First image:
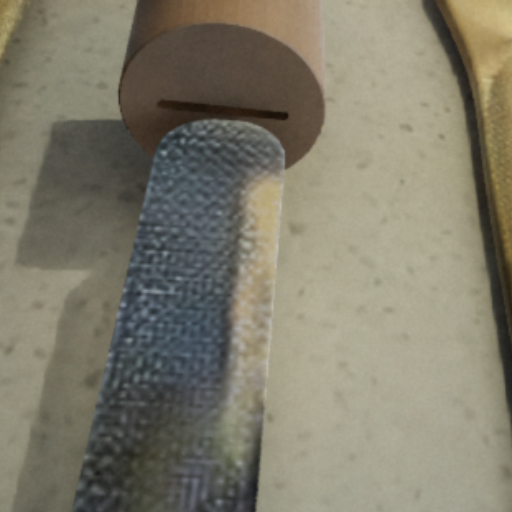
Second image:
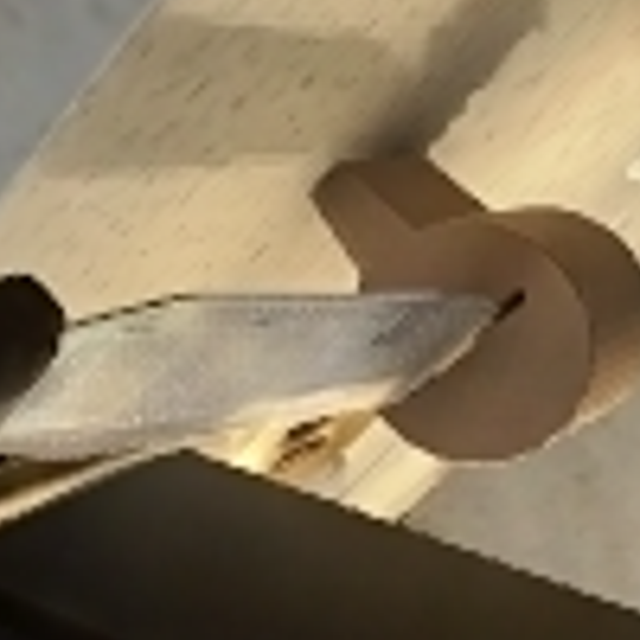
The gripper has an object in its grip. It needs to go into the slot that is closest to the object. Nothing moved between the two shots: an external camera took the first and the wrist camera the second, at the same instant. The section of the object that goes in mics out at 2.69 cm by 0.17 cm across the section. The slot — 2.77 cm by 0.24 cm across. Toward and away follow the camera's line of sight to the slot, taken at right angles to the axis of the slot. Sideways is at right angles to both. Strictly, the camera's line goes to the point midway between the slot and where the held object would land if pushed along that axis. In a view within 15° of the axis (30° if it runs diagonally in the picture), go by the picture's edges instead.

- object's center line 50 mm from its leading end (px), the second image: (345, 367)
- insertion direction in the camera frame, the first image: [-0.04, -0.76, 0.65]
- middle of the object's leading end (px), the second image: (457, 345)
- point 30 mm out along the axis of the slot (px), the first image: (214, 211)
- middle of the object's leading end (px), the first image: (223, 120)
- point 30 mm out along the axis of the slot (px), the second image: (405, 363)
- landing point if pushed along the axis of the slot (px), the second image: (463, 343)
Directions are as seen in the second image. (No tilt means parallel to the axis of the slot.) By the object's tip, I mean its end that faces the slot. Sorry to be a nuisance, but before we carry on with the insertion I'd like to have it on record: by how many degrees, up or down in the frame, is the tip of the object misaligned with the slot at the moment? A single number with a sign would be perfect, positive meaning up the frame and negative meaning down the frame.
-3°
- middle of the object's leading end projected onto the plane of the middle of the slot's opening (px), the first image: (224, 110)
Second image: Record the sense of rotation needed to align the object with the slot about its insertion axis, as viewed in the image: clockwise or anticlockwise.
clockwise
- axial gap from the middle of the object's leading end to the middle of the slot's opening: 3.3 mm
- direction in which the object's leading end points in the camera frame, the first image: [-0.01, -0.78, 0.62]
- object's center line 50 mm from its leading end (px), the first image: (200, 316)
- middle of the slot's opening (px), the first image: (223, 110)
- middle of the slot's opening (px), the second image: (465, 342)
